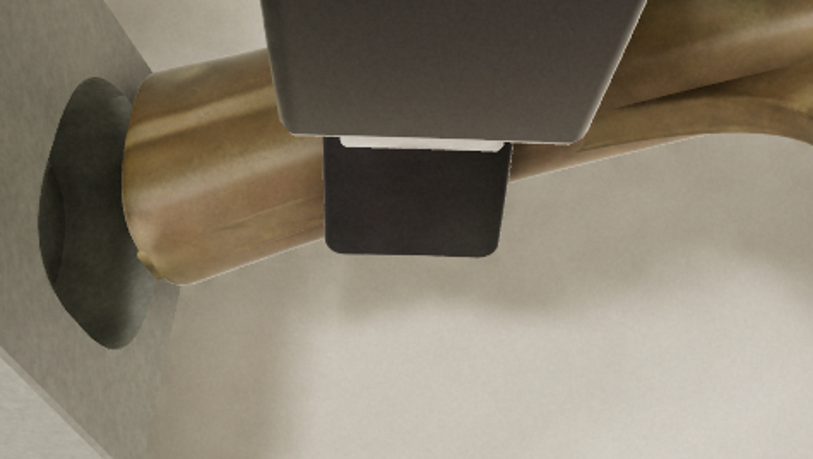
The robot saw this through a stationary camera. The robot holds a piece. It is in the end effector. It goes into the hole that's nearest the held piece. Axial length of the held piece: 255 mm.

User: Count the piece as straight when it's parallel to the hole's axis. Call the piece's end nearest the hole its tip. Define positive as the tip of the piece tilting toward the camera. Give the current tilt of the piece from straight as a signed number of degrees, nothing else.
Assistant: 3
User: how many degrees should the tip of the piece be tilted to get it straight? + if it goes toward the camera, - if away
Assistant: -3°
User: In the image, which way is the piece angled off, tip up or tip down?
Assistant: Tip down
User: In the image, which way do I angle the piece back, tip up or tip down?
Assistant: Tip up
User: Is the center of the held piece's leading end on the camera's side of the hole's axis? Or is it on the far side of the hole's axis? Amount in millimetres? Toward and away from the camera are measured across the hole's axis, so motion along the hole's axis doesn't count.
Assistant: far side, 9.6 mm
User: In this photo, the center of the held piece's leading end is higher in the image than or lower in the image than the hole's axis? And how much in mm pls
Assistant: higher, 2.5 mm
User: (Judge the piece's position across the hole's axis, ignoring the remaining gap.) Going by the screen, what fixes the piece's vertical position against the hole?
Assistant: Bring it lower
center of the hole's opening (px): (108, 210)
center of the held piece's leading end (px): (158, 180)
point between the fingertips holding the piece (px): (415, 141)
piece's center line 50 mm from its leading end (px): (503, 84)
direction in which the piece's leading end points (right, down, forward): [-0.93, 0.20, 0.30]
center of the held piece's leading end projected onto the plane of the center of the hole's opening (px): (138, 184)
